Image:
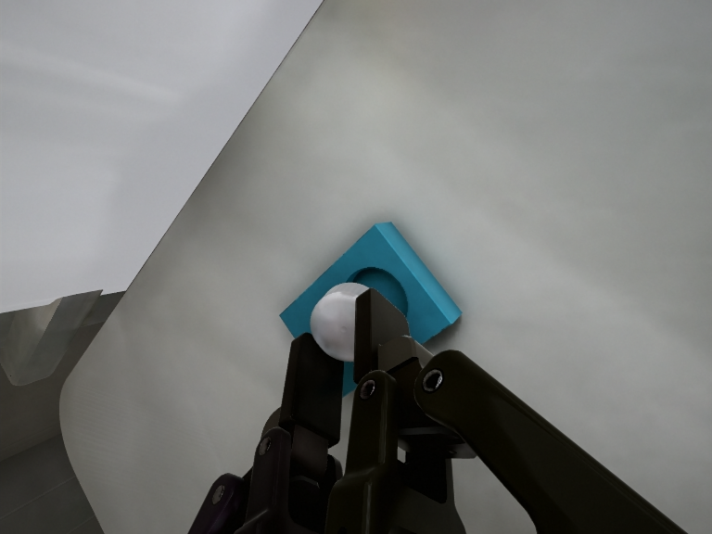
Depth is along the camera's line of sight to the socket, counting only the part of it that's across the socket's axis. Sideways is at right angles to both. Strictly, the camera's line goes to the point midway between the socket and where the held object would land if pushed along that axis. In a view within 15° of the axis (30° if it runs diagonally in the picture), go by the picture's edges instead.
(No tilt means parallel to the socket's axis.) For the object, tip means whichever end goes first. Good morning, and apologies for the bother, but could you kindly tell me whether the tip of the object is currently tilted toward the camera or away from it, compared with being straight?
Away
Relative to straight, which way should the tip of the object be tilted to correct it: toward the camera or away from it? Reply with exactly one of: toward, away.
toward
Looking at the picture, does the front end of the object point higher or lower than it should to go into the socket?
higher
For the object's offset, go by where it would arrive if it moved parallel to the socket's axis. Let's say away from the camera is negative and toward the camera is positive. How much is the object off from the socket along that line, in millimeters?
+2.3 mm
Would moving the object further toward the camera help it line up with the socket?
No
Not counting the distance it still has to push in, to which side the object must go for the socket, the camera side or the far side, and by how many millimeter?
To the far side, 2.3 mm.
